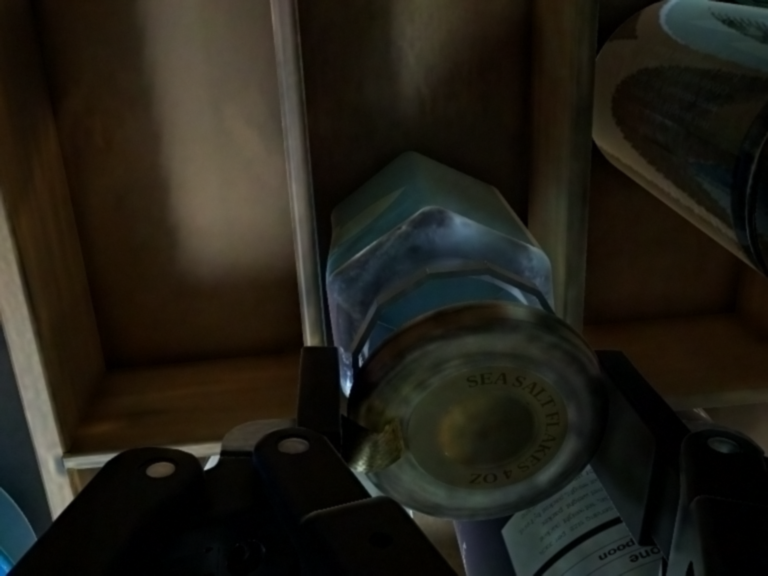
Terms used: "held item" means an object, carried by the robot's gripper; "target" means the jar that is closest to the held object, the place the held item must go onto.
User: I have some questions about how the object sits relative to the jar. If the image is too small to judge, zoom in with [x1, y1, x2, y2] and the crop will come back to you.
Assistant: [290, 196, 670, 576]
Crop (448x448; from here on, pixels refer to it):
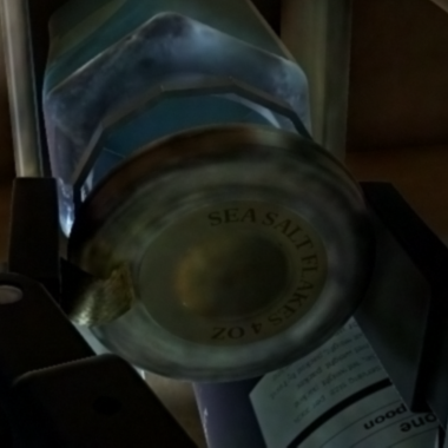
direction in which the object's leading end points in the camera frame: [-0.07, -0.52, 0.85]
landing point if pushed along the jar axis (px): [212, 231]
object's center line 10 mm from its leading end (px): [229, 291]
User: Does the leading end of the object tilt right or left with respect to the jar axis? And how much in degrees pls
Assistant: right, 4°
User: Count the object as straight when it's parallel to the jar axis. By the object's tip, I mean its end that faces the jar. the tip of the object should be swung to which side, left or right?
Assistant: left
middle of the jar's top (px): [201, 206]
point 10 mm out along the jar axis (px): [213, 236]
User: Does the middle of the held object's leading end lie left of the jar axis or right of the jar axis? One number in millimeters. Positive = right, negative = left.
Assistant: 0.1
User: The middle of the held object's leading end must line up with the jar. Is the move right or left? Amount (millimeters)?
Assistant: left, 0.1 mm
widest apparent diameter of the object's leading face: 305 px
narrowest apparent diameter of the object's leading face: 234 px
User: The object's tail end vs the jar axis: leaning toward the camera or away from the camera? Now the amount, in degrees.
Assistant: away, 8°
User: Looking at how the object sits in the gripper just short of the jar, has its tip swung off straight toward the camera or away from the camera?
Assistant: Its tip has swung 8° toward the camera.
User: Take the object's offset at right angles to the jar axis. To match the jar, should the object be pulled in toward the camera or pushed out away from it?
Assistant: Pulled in
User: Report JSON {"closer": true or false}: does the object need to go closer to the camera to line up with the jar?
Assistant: {"closer": true}
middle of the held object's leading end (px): [219, 250]
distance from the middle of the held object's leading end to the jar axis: 5.3 mm
